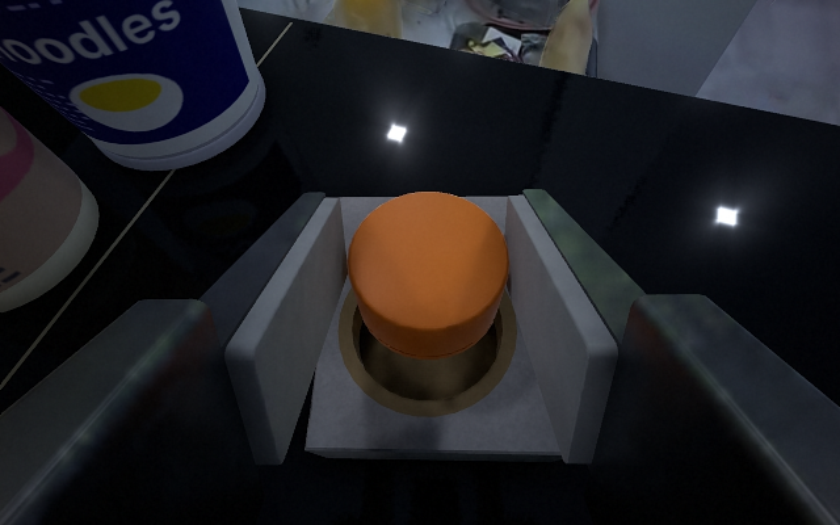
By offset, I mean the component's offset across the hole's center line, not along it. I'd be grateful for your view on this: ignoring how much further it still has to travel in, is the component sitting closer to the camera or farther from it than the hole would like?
farther

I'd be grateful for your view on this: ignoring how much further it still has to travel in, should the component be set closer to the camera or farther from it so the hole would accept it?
closer

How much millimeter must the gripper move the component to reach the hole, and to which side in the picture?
0.7 mm to the left
